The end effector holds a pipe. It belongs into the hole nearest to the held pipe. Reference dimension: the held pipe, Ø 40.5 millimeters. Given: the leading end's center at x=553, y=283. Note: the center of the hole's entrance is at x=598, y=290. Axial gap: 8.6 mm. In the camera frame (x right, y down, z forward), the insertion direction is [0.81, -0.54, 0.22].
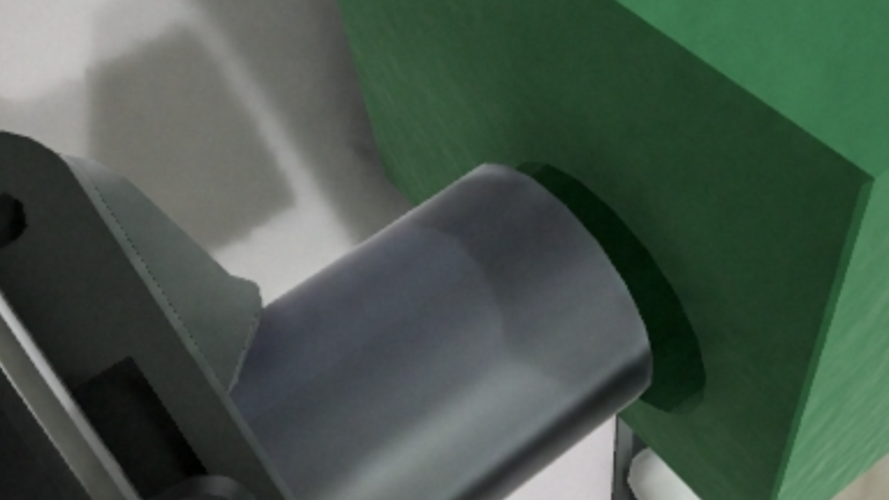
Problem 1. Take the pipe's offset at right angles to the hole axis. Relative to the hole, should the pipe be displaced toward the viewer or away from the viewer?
Away from the viewer
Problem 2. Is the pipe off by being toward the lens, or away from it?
Toward the lens, 9.0 mm.
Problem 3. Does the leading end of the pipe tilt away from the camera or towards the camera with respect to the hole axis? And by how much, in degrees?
away, 2°
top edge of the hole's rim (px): x=512, y=169
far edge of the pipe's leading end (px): x=516, y=311
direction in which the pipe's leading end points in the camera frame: [0.80, -0.54, 0.26]
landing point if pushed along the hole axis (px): x=598, y=252
